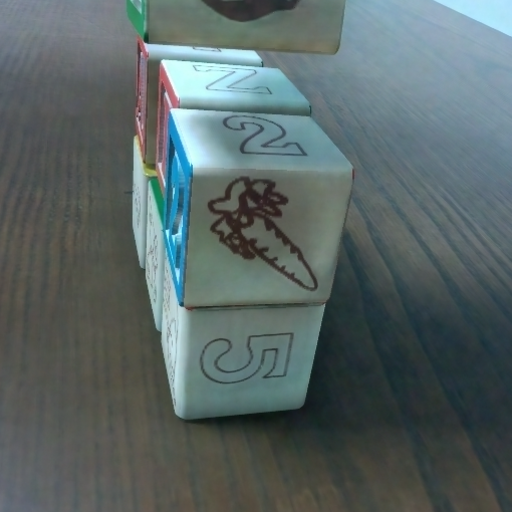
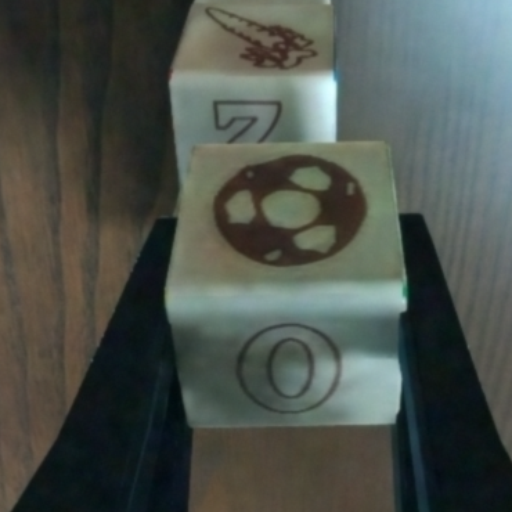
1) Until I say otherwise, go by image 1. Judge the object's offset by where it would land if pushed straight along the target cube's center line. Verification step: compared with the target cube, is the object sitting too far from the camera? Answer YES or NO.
NO
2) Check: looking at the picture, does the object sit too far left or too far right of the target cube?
Too far left
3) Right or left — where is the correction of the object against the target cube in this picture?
Right
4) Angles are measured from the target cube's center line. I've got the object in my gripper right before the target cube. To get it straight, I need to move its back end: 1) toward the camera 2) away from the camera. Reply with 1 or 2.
1
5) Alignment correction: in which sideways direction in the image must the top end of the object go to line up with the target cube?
Right
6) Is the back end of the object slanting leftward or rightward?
It slants leftward.
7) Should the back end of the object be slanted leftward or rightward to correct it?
It should be slanted rightward.
